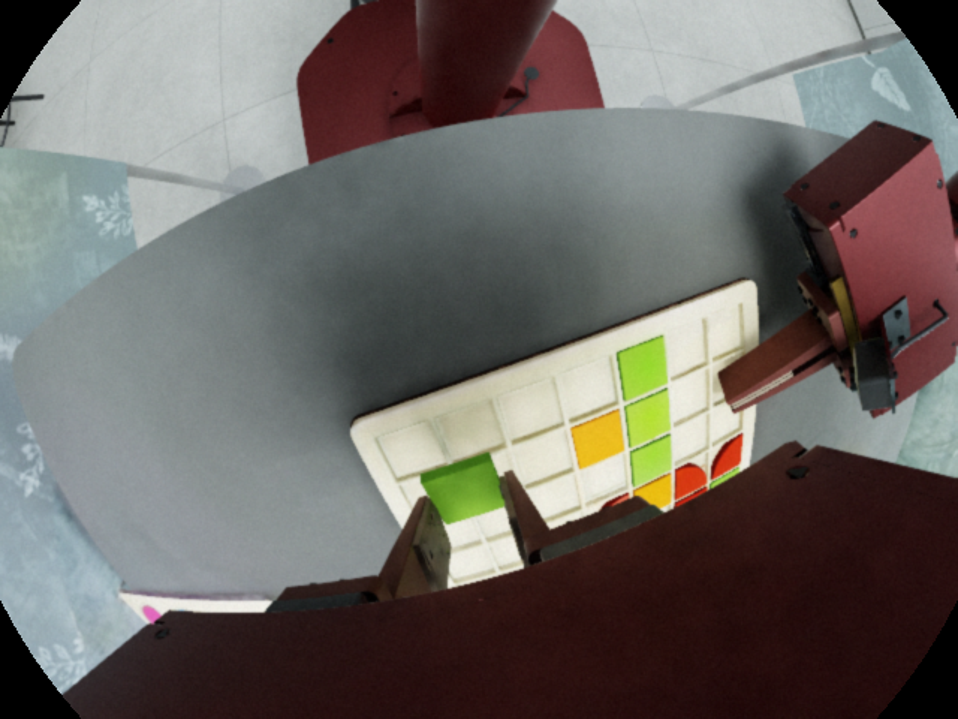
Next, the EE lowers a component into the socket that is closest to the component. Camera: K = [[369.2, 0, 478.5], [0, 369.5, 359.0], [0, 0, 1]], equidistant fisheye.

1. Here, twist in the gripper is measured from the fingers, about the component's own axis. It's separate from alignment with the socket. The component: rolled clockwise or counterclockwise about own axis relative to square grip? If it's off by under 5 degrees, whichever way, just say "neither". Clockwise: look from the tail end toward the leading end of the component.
neither
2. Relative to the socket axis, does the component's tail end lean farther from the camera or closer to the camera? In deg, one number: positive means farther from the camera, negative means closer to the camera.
8
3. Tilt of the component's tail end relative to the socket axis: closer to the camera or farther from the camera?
farther
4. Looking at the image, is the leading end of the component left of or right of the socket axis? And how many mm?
left, 7 mm
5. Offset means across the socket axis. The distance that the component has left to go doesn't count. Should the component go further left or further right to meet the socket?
right
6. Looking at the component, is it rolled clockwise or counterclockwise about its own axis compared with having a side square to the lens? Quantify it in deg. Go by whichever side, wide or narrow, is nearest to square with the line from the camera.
counterclockwise, 11 degrees
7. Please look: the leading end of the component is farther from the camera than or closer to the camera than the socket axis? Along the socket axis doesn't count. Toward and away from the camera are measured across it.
farther
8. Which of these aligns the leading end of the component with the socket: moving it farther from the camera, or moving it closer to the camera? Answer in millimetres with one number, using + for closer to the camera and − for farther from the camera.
3
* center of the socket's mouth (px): (471, 433)
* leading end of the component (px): (465, 487)
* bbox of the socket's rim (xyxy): [433, 398, 507, 464]
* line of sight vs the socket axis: 30 degrees
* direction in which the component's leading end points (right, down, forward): [-0.16, -0.42, 0.89]
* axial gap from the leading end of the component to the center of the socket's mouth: 35 mm
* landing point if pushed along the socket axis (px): (458, 440)
